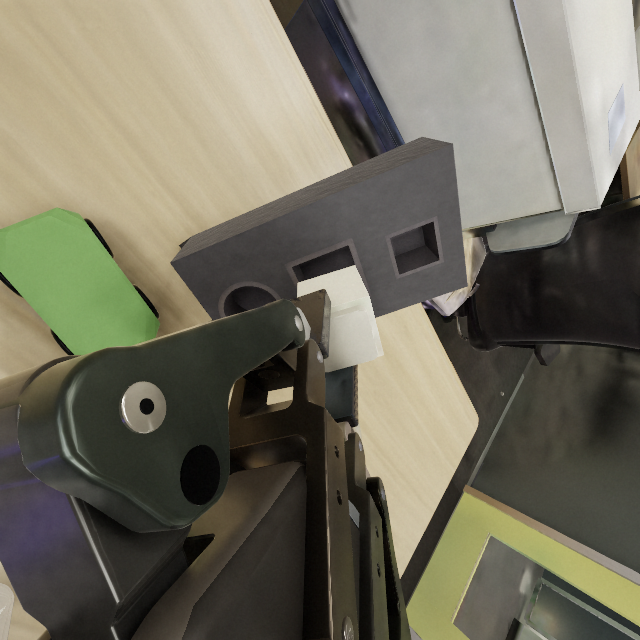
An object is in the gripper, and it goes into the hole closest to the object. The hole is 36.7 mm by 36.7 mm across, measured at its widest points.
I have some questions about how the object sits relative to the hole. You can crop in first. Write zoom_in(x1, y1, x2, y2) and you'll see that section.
zoom_in(230, 200, 440, 410)
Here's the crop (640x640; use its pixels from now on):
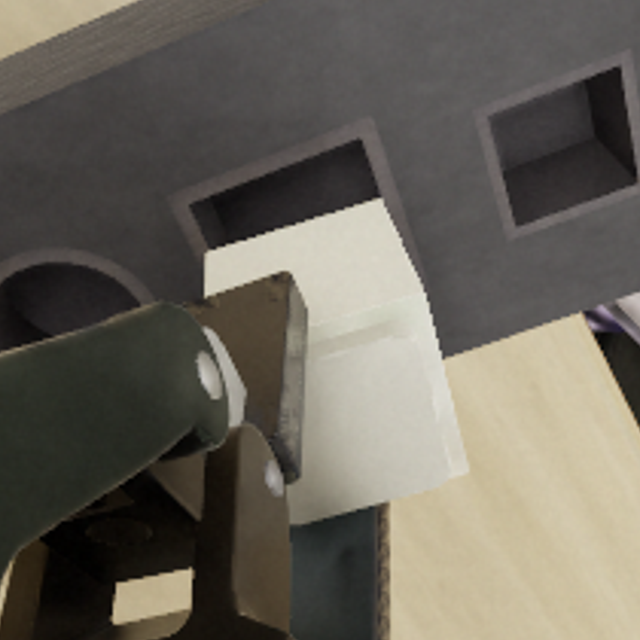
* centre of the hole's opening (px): (304, 247)
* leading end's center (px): (317, 304)
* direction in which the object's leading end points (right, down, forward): [-0.05, -0.49, 0.87]
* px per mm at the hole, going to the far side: 4.2
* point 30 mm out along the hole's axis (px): (319, 325)
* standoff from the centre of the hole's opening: 28.7 mm
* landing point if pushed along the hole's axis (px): (302, 231)

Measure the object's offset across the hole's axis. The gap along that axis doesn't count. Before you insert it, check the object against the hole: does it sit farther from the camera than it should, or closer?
Closer

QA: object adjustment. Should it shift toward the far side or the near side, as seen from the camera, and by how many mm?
Far side, 3.7 mm

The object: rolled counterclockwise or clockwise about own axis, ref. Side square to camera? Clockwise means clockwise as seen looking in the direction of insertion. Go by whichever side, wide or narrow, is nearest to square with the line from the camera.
counterclockwise

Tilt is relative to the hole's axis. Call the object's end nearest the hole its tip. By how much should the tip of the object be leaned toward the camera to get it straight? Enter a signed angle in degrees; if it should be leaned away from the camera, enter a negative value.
6°

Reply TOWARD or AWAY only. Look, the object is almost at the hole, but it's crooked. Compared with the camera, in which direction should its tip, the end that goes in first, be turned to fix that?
TOWARD

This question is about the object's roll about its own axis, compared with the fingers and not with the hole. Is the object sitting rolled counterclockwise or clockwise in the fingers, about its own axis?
clockwise
